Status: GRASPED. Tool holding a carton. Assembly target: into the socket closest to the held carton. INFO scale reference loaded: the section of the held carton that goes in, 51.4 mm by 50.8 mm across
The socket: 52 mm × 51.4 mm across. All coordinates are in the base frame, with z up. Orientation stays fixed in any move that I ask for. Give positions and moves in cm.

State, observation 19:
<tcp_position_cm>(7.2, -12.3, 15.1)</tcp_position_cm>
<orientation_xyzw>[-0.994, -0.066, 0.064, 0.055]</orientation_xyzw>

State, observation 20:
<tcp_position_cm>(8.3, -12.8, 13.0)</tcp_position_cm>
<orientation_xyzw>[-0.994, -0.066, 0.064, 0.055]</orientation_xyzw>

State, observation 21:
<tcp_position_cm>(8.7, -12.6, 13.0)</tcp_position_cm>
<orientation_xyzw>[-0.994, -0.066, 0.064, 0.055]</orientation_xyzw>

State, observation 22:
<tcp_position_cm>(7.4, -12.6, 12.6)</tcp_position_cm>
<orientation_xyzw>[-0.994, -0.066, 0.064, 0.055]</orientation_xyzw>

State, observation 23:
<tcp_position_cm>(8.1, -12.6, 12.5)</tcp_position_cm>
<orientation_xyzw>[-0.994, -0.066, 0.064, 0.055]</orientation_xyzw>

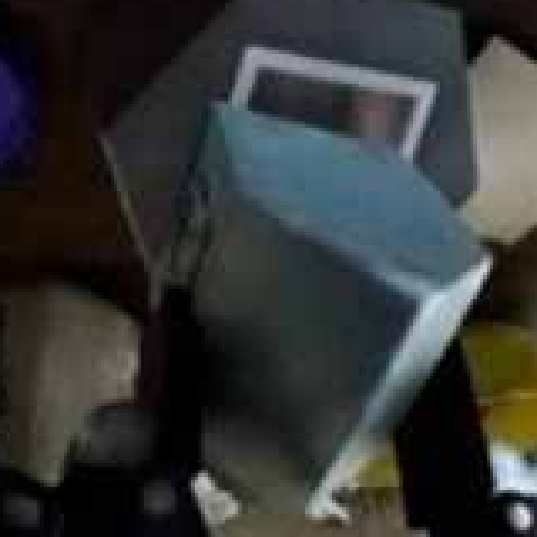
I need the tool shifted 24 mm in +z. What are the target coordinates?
(8.1, -12.6, 14.9)
